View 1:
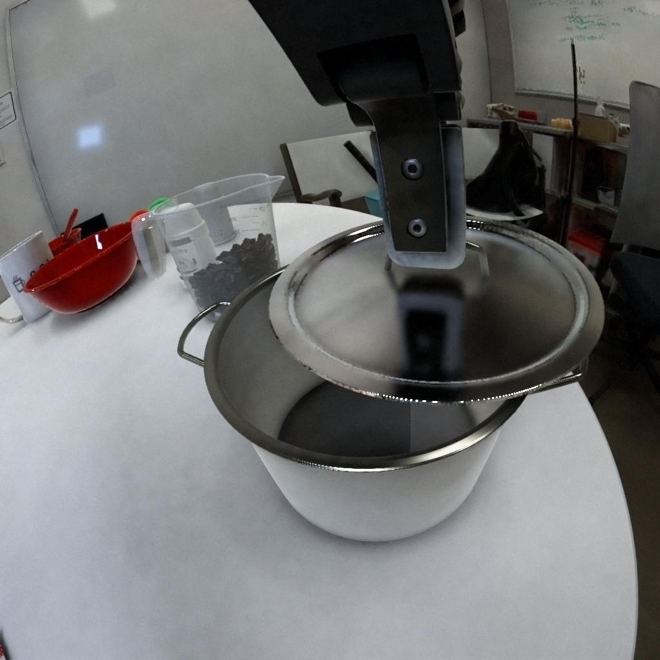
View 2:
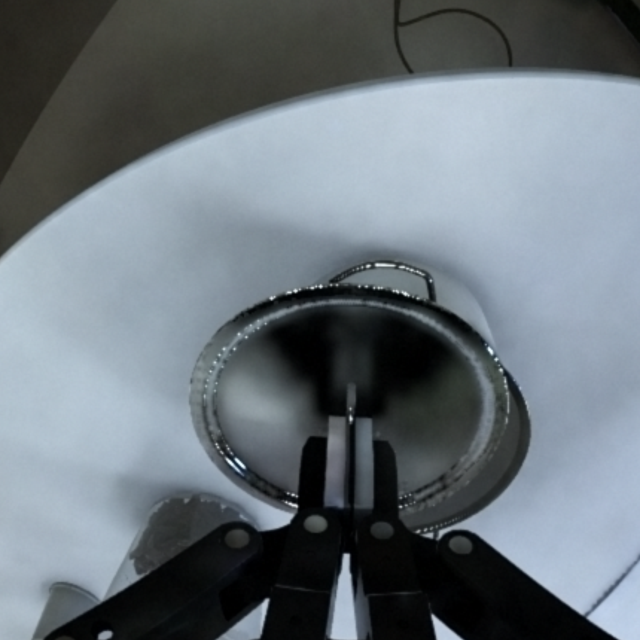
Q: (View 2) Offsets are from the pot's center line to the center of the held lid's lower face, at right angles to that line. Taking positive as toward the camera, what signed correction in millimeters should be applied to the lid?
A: -18 mm
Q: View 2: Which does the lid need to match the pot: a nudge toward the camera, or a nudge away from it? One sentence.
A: It needs a nudge away from the camera.
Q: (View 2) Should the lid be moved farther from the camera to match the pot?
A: Yes
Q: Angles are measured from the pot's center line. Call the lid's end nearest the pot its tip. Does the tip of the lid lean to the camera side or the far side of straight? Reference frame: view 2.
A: It leans to the camera side, by 3°.
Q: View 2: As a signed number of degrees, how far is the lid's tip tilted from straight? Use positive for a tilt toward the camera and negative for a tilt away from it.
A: +3°
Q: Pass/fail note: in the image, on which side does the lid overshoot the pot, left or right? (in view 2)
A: Left
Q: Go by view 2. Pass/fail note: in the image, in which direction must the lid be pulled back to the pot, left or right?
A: Right
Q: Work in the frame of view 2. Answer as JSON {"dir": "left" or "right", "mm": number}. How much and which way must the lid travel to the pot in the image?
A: {"dir": "right", "mm": 14}
